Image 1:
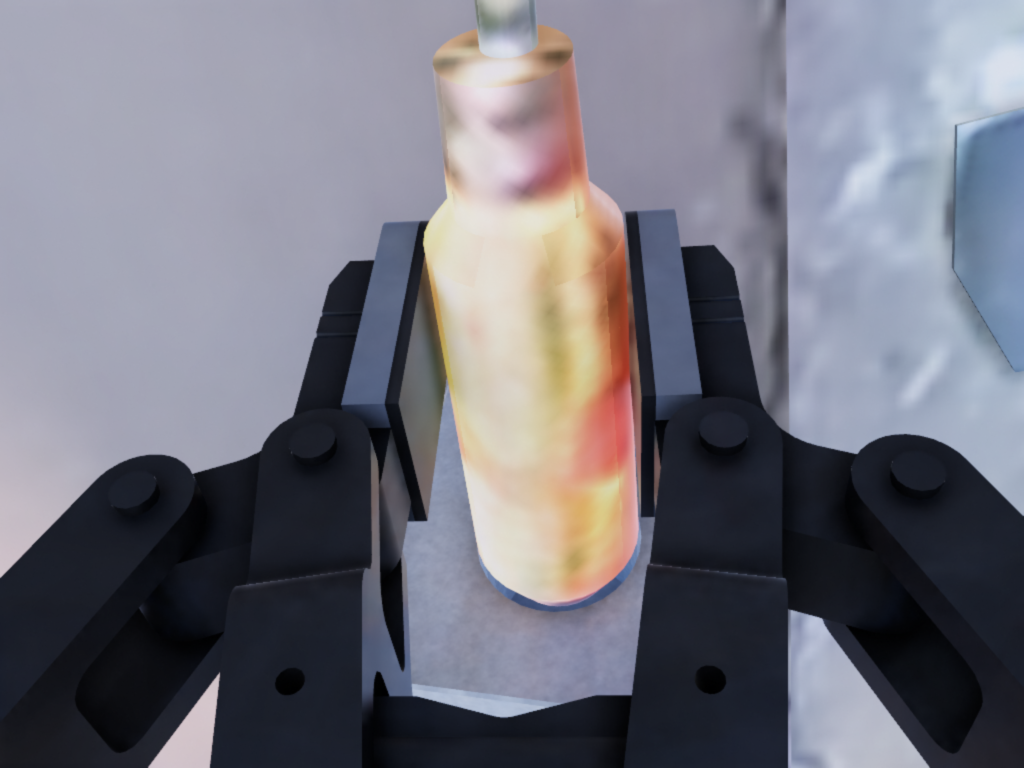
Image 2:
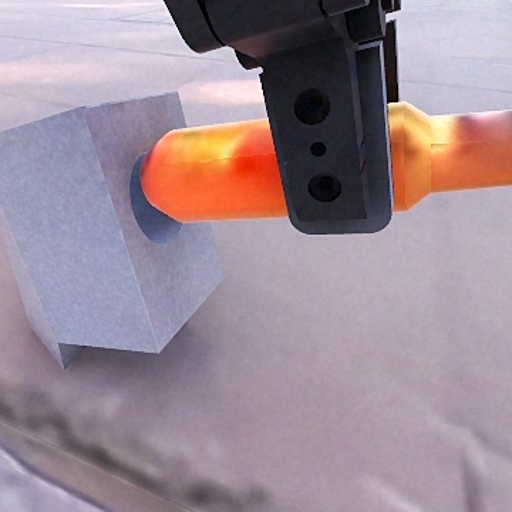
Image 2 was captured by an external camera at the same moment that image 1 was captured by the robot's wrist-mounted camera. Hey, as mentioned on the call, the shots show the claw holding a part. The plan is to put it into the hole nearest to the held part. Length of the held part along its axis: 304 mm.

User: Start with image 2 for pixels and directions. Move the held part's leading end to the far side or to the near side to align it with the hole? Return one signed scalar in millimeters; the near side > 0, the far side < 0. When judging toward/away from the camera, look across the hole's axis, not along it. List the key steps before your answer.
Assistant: Image 2: leading end at (156, 178), hole at (159, 198)
Image 1: leading end at (560, 562), hole at (558, 536)
Let g be the gap along the axis, d the offset away from image 2's camera, and s the offset downward in image 2
s ≈ -6.4 mm
In image 2 it looks -0.1 mm out along the axis: 0.82 g + 0.58 d + 0.02 s = -0.1
In image 1 it looks -0.3 mm across the axis (right is positive): -0.89 d + 0.46 s = -0.3
Solving: g = 2.1 mm, d = -3.0 mm
So: -3.0

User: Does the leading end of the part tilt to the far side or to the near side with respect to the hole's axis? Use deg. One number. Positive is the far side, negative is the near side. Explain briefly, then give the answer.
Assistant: If it were straight, the part would be seen about 55° from end-on
It's seen about 55° from end-on
Its tail end leans 55 - 55 = 0°
So: 0

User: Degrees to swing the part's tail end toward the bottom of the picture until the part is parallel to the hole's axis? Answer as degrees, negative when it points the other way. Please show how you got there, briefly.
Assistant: Leading end at (156, 178)
50 mm back along its center line: (312, 167)
If it were straight, that would be at (310, 153)
The difference has a component of 14.3 px toward the bottom of the picture
At about 3.85 px/mm, that's 14.3 / 3.85 = 3.7 mm
Its tail end leans asin(3.7 / 50) = 4° that way, so its leading end points toward the top of the picture
So: -4

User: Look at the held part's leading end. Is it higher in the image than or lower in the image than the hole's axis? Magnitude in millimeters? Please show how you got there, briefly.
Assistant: Leading end at (156, 178), hole at (159, 198)
Gap along the axis ≈ 2.2 mm
Pushed straight in, it lands at (151, 179)
Its miss has a component of 19.5 px toward the top of the picture
Scale that way ≈ 3.05 px/mm
Offset = 19.5 / 3.05 = 6.4 mm
So: Higher, 6.4 mm
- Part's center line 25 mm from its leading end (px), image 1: (550, 469)
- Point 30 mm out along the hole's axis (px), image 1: (543, 433)
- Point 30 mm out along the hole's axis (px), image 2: (241, 187)
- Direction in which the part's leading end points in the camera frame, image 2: [-0.87, -0.02, 0.49]
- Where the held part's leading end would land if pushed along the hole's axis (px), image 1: (561, 569)
